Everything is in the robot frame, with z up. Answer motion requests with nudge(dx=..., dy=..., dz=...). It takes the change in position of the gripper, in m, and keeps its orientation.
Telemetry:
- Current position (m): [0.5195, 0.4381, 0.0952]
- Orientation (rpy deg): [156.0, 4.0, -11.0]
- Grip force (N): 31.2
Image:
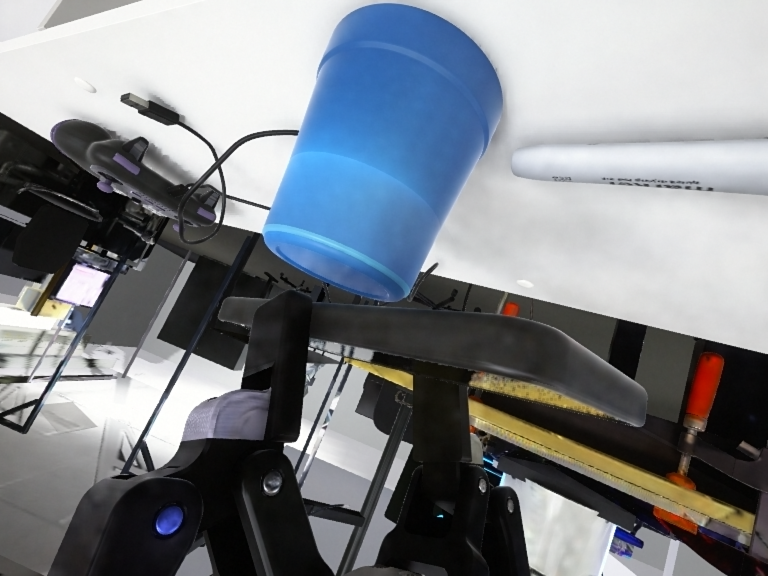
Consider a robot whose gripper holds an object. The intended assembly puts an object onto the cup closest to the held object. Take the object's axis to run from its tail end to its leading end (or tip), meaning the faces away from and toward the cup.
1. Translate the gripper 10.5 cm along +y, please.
nudge(dx=0.0000, dy=0.1050, dz=0.0000)
